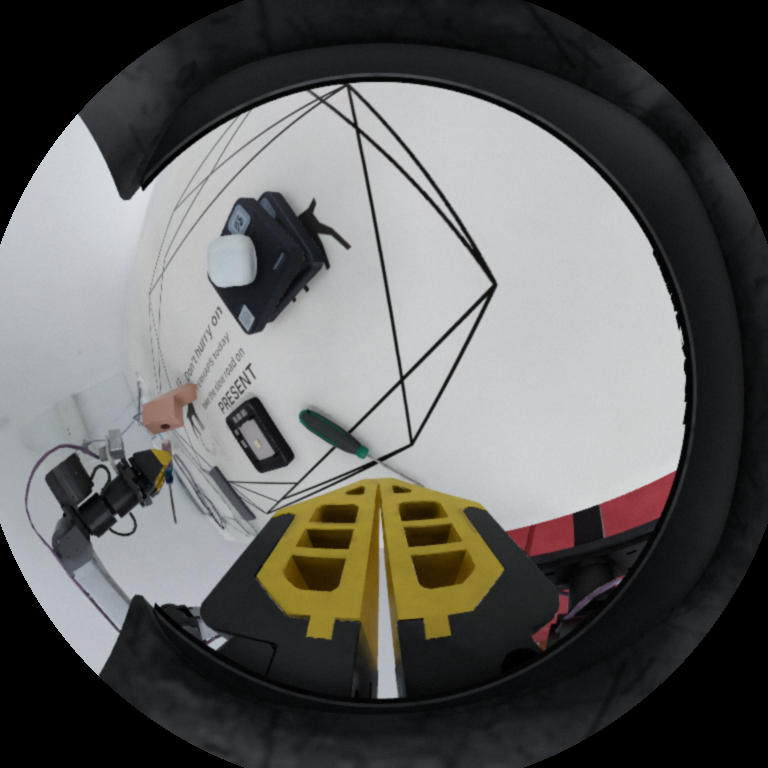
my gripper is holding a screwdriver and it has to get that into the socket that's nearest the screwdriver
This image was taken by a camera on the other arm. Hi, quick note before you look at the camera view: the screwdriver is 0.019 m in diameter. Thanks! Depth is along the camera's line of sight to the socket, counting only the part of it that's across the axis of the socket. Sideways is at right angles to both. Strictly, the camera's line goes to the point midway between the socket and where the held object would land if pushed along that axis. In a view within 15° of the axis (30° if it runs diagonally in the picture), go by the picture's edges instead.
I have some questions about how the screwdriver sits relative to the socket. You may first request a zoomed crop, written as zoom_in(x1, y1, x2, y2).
zoom_in(110, 390, 210, 490)
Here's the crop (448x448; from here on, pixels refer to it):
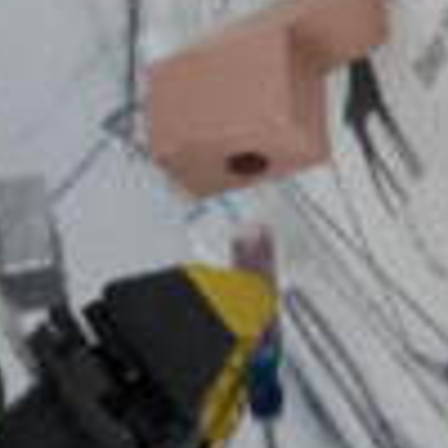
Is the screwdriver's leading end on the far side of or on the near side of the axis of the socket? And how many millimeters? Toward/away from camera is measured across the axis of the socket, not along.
Can't tell exactly from this view: somewhere between 19.0 mm to the near side and 2.0 mm to the near side. A closer look or another angle would help.
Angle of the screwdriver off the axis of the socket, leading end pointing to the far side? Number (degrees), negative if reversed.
2
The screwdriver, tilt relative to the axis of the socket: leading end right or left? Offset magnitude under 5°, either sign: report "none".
none
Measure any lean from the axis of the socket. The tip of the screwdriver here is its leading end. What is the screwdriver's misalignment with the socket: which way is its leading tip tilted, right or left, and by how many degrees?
Right, 3 degrees
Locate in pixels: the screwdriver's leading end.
[251, 225]
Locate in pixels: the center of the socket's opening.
[247, 164]
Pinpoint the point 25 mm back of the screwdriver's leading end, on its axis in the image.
[254, 282]
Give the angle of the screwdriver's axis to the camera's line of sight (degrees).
63
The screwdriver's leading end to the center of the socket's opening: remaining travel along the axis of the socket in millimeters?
30.5 mm
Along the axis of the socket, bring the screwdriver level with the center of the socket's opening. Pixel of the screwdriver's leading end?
[246, 158]
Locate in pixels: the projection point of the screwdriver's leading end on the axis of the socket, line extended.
[253, 230]
